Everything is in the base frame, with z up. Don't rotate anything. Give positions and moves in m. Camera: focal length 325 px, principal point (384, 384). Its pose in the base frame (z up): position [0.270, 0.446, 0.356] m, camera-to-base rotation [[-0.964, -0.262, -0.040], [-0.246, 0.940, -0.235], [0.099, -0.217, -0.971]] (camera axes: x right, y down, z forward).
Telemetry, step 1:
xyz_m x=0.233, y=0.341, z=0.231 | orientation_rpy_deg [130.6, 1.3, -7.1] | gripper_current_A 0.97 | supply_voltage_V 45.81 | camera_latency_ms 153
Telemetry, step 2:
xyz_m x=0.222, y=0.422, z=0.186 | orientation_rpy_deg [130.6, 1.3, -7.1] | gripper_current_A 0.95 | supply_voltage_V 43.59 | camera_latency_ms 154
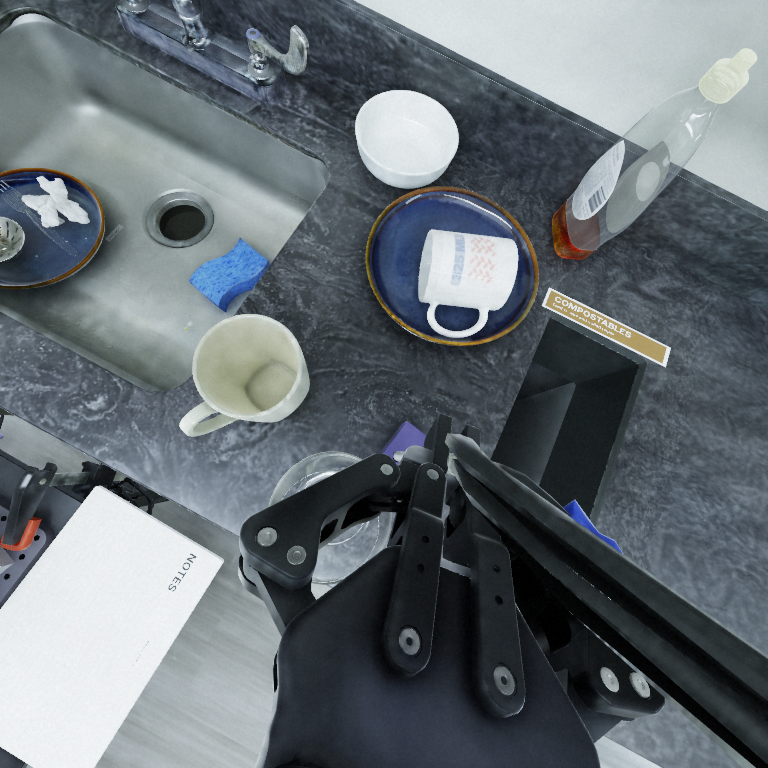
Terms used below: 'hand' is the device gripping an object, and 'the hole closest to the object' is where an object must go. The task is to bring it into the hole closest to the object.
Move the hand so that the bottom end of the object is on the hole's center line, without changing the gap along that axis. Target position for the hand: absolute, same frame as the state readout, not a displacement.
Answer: x=0.222, y=0.423, z=0.186
